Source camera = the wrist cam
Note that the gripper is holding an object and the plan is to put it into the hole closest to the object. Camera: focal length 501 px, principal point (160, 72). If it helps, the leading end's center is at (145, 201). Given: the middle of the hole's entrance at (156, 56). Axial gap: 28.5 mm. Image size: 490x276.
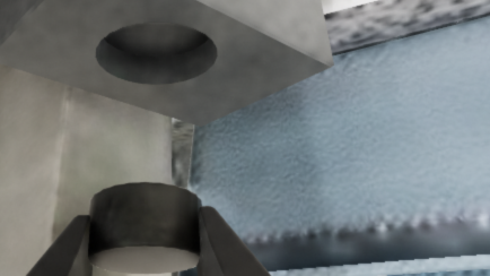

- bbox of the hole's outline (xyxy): [95, 22, 217, 84]
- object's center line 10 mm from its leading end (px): (145, 246)
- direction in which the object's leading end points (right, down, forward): [0.00, -0.83, 0.56]
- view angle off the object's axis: 70.2°
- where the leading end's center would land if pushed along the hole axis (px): (146, 89)
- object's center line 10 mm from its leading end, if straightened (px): (145, 247)

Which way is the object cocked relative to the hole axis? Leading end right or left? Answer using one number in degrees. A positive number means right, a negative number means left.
0.5

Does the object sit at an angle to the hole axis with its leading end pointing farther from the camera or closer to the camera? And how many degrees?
farther, 5.5°

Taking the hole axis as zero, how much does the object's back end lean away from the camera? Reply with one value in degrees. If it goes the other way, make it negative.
-5.5

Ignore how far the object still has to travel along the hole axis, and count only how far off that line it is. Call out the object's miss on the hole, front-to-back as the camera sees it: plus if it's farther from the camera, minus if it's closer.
+16.6 mm

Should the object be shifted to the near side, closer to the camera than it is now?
Yes
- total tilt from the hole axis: 5.5°
